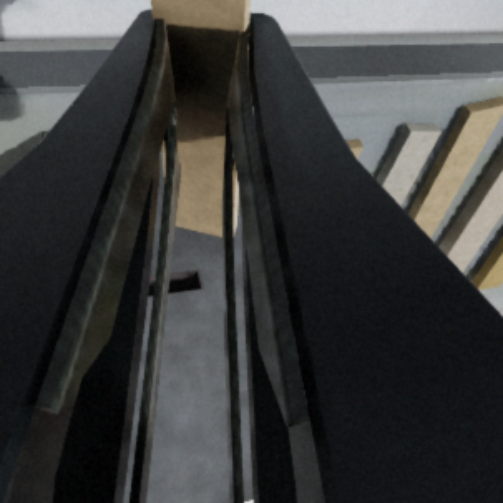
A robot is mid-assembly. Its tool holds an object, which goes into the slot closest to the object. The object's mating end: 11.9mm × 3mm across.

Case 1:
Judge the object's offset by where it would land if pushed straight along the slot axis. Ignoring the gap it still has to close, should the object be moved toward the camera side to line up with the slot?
No

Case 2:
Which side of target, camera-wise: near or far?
Near.

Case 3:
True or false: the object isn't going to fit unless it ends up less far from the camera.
False

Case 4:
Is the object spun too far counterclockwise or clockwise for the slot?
Clockwise

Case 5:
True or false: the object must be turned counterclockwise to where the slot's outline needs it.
True

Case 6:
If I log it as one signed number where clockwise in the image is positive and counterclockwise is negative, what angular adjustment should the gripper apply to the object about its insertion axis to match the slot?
-29.8°

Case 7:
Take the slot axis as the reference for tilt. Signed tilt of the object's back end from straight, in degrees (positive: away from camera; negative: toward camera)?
-8.0°

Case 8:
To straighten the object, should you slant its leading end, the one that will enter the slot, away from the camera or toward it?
toward

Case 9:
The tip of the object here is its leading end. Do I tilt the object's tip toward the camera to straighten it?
Yes.

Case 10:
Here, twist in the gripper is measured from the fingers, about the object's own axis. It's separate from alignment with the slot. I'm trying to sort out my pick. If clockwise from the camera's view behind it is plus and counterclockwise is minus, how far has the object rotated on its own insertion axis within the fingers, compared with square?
14.5°

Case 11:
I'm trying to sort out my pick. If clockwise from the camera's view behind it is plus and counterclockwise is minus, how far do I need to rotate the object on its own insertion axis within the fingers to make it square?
-14.5°

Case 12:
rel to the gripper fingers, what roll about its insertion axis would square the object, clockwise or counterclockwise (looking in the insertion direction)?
counterclockwise

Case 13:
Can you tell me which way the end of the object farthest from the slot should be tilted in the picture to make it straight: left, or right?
Right

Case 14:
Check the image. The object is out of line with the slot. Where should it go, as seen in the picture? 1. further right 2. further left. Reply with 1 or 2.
2

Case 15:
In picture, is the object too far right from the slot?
Yes
